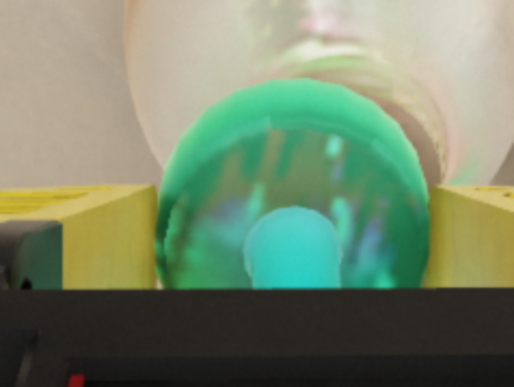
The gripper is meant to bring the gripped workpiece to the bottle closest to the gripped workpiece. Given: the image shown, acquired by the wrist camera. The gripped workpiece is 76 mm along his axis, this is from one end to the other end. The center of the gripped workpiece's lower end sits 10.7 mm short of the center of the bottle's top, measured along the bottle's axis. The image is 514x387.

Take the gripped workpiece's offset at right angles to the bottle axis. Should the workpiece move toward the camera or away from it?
away
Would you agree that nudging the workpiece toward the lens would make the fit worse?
Yes
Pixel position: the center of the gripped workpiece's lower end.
(293, 203)
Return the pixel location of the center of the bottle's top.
(346, 182)
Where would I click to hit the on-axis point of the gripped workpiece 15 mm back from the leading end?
(293, 260)
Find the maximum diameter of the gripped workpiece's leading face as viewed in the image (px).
270 px
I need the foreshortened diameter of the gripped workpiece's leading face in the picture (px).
250 px
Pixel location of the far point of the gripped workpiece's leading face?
(305, 326)
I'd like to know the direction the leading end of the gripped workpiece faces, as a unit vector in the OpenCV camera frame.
[-0.09, -0.19, 0.98]
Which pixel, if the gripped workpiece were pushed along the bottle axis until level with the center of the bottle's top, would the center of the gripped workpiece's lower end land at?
(291, 167)
